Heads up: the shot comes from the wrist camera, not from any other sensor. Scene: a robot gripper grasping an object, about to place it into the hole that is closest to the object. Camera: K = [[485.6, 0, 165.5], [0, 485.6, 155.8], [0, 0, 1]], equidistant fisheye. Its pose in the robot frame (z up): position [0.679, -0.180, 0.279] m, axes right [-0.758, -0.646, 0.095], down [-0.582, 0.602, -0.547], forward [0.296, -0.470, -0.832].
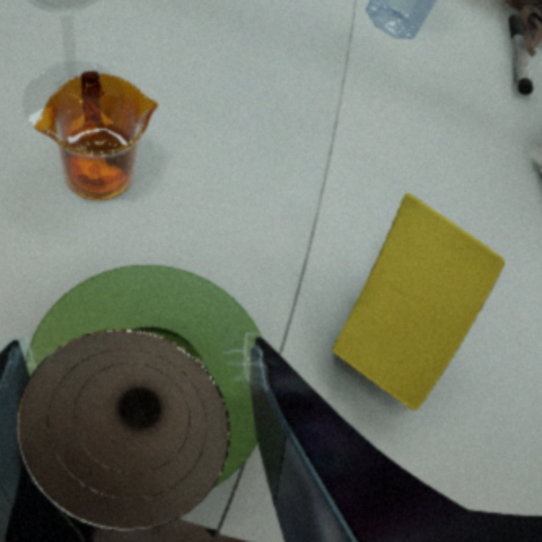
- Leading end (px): [152, 388]
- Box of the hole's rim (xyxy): [92, 326, 206, 437]
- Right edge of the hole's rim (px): [207, 381]
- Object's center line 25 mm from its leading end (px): [149, 393]
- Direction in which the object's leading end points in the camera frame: [0.02, 0.39, 0.92]

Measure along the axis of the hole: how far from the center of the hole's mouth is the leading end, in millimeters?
Can't tell exactly when looking along the axis: probably 0 to 18 mm. A side view would settle it.
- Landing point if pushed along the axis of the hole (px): [151, 390]
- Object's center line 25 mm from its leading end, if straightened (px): [156, 382]

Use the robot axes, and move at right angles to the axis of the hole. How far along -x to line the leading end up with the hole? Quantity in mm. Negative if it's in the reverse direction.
-3.4

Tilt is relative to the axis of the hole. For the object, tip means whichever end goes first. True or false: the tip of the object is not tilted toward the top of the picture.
False

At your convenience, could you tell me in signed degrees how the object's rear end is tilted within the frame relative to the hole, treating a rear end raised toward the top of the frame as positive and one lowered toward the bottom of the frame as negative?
-10°

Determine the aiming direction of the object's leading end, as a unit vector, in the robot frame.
[0.03, -0.21, -0.98]

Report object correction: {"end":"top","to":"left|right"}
{"end":"top","to":"right"}

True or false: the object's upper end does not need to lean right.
false

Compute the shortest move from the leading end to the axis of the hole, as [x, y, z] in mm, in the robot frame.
[3.4, -2.9, 0.0]

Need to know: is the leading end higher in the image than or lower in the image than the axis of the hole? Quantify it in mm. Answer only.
4.4 mm lower
